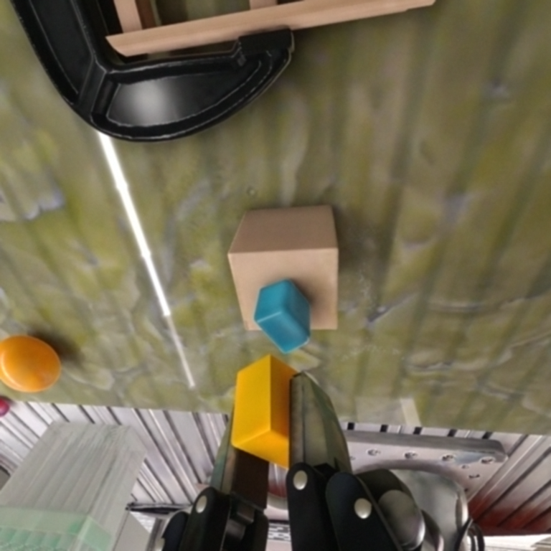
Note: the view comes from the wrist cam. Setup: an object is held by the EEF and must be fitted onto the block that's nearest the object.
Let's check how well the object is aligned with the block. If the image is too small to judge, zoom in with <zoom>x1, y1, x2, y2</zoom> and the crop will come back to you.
<zoom>140, 300, 380, 540</zoom>
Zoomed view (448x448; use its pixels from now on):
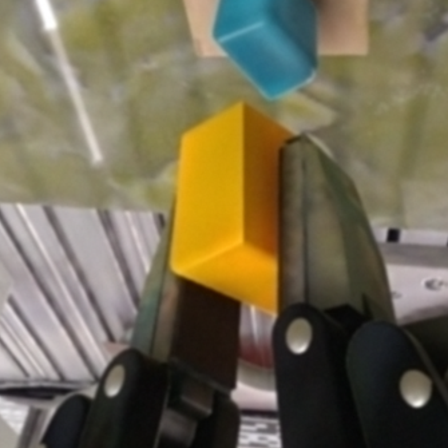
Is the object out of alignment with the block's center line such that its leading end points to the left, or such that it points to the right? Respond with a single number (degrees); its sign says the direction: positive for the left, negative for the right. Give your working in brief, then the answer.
Leading end at (259, 143)
30 mm back along its center line: (263, 279)
If it were straight, that would be at (246, 275)
The difference has a component of 16.8 px to the right
At about 5.1 px/mm, that's 16.8 / 5.1 = 3.3 mm
Its back end leans asin(3.3 / 30) = 6° that way, so its leading end points to the left
Answer: 6
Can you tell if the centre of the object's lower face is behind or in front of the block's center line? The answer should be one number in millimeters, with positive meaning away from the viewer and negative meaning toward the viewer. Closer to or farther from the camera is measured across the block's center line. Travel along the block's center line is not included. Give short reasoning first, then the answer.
Leading end at (259, 143), block at (268, 63)
Gap along the axis ≈ 27.6 mm
Pushed straight on, it lands at (267, 59)
Its miss has a component of 3.9 px toward the viewer
Scale that way ≈ 2.48 px/mm
Offset = 3.9 / 2.48 = 1.6 mm
Answer: -1.6
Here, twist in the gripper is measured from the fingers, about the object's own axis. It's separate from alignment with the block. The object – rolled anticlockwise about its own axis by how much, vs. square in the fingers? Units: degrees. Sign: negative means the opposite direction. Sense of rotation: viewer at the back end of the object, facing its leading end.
6
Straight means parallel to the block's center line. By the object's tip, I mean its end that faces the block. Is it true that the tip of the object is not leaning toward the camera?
No
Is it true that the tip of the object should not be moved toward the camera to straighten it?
Yes
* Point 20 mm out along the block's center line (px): (263, 121)
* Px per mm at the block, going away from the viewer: 2.5
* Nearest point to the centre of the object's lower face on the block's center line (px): (261, 147)
